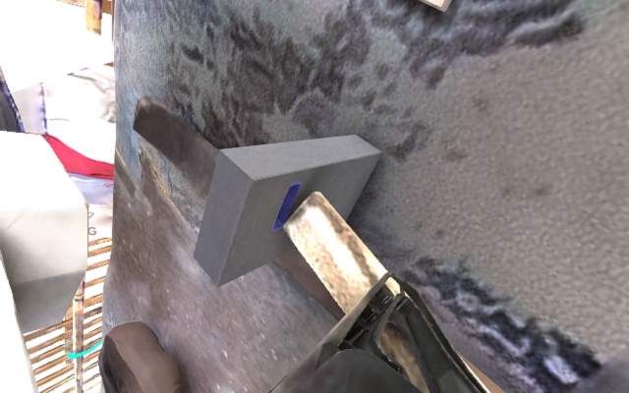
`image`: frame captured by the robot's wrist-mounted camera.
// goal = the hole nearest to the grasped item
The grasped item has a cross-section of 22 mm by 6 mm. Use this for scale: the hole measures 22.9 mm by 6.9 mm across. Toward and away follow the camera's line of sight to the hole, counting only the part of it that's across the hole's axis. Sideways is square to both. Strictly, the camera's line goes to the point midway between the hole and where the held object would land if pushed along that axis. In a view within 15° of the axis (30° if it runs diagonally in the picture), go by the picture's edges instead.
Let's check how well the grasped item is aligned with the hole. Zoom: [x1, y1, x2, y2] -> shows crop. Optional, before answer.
[230, 113, 510, 393]
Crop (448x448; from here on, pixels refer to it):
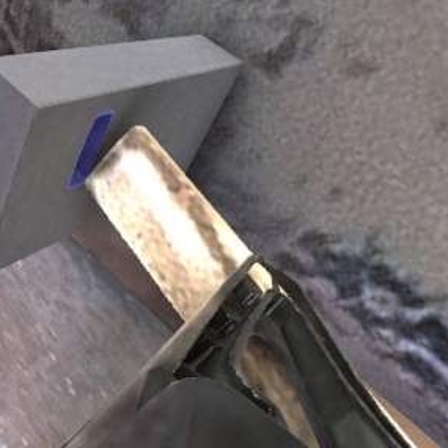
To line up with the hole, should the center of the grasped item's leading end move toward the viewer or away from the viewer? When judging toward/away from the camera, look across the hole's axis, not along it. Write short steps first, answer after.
Leading end at (112, 155), hole at (89, 151)
Gap along the axis ≈ 3.6 mm
Pushed straight in, it lands at (103, 147)
Its miss has a component of 7.8 px away from the viewer
Scale that way ≈ 1.74 px/mm
Offset = 7.8 / 1.74 = 4.5 mm
=> toward
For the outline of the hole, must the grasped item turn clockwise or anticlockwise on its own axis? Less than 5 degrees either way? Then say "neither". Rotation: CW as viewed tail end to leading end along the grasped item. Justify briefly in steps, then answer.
Across its leading end, its midline runs from (87, 183) to (139, 125)
Matched to the hole, that would run from (95, 182) to (131, 125)
So it's rolled about 18° clockwise
=> anticlockwise
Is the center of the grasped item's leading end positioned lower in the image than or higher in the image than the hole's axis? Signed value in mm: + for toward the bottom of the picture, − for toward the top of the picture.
-3.2
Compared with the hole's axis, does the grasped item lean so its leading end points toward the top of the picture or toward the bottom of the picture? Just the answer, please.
up
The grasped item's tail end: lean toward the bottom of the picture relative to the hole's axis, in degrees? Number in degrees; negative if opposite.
10
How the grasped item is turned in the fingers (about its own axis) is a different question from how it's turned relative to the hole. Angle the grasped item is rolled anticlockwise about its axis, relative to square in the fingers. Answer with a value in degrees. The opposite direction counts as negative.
-7
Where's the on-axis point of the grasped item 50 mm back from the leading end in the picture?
(239, 316)
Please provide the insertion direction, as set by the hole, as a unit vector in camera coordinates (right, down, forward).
[-0.70, -0.58, 0.42]
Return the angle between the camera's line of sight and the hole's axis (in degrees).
63 degrees
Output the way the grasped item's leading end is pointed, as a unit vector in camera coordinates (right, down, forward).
[-0.58, -0.70, 0.42]
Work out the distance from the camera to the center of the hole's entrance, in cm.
13.6 cm
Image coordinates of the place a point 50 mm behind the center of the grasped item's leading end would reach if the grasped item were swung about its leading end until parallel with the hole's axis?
(266, 289)
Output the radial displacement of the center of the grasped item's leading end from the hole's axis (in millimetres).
5.5 mm
